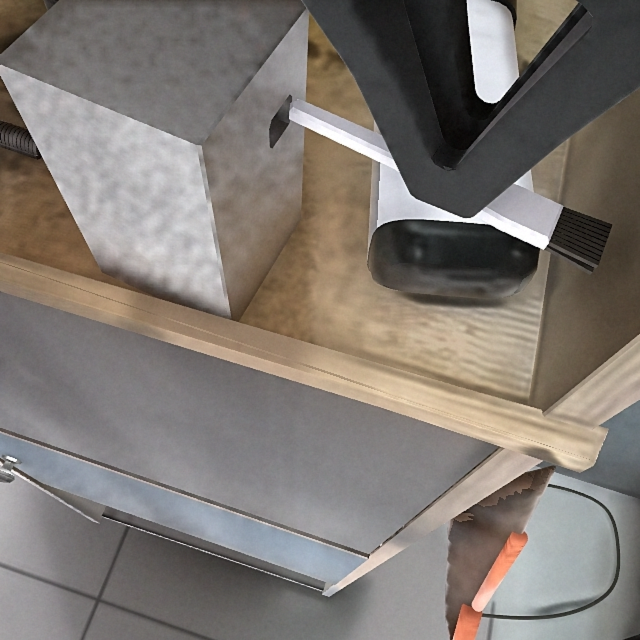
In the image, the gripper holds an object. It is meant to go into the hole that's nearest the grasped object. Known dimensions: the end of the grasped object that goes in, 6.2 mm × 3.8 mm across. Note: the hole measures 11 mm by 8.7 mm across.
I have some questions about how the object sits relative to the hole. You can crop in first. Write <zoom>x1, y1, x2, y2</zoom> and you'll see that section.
<zoom>210, 0, 430, 220</zoom>
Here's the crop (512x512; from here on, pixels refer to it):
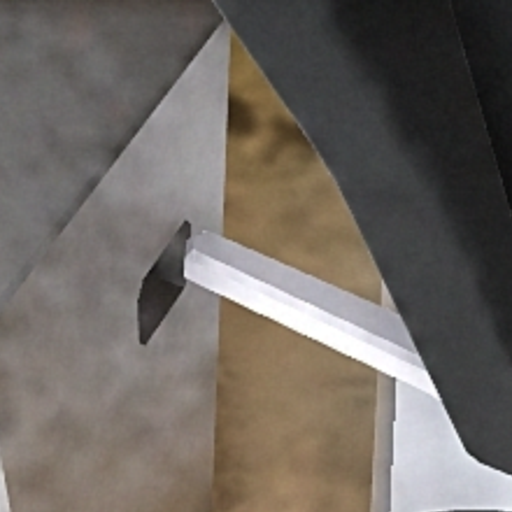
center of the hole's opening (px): (165, 283)
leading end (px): (186, 249)
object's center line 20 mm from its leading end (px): (372, 334)
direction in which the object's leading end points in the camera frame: [-0.88, -0.45, 0.14]
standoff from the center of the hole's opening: 0.1 mm
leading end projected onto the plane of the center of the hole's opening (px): (185, 249)
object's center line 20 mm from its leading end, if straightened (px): (376, 323)
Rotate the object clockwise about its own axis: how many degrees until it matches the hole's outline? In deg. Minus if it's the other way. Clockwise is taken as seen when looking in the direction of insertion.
-3
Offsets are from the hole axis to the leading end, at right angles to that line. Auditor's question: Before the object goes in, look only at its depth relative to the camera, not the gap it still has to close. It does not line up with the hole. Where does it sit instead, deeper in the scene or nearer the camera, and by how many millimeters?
Deeper in the scene, 2.5 mm
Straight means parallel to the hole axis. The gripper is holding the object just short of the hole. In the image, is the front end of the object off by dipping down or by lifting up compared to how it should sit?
up
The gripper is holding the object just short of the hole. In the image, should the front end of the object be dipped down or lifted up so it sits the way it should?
down
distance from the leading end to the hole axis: 4.4 mm
